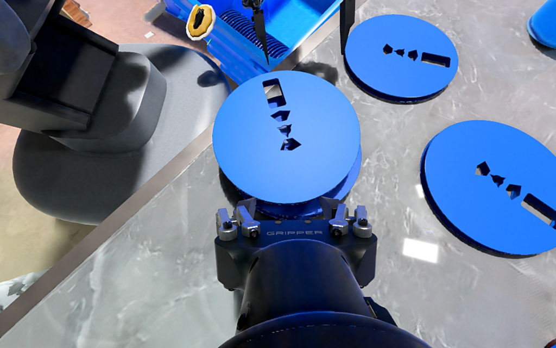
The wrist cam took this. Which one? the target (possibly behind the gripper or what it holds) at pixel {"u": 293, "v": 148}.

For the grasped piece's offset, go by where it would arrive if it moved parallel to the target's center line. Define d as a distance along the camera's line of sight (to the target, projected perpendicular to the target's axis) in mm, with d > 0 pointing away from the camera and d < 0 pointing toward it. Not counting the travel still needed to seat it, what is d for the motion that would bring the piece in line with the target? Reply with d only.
-10
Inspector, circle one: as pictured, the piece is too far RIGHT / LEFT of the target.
Left
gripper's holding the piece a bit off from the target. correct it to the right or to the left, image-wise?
to the right
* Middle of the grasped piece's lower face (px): (285, 134)
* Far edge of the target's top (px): (295, 93)
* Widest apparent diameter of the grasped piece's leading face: 142 px
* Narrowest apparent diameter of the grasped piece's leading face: 128 px
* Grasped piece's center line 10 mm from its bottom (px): (285, 130)
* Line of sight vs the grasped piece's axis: 28 degrees
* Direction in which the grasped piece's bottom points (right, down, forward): [0.04, 0.29, 0.95]
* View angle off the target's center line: 26 degrees
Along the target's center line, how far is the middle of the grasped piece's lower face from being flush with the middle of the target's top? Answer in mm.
Hard to tell at this size: probably 15 to 44 mm. A closer look would settle it.
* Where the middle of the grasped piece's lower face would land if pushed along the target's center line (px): (285, 141)
